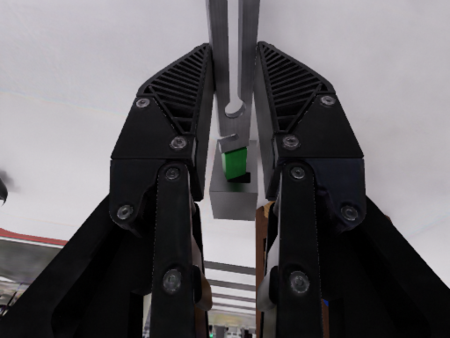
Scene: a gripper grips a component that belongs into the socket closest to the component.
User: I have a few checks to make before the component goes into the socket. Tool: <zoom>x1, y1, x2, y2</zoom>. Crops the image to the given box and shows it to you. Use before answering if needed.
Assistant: <zoom>180, 110, 280, 210</zoom>
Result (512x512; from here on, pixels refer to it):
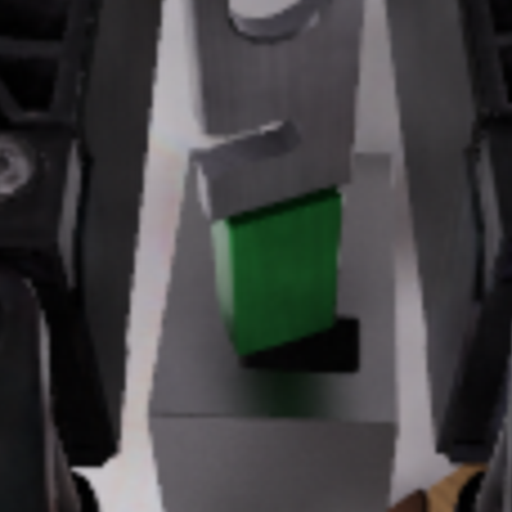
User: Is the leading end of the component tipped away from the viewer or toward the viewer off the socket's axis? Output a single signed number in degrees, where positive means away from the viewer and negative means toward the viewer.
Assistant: 7
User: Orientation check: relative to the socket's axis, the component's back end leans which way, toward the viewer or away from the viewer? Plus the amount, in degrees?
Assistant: Toward, 7°
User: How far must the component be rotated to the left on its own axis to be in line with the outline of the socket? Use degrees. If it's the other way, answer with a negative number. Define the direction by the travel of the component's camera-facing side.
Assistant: 24
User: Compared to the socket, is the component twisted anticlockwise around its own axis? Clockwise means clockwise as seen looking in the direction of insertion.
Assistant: Yes
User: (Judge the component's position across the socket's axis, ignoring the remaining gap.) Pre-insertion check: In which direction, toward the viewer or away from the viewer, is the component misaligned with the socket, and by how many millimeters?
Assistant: Away from the viewer, 1.7 mm
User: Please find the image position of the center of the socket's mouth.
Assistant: (300, 342)
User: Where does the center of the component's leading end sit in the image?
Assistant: (277, 321)
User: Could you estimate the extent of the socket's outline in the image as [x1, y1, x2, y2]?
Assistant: [238, 312, 360, 374]
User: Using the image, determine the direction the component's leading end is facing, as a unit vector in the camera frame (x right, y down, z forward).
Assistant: [0.04, 0.57, 0.82]
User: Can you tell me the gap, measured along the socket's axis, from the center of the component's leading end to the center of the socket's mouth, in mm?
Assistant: 3.8 mm
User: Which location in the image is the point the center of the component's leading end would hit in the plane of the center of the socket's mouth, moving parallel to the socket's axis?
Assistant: (277, 335)
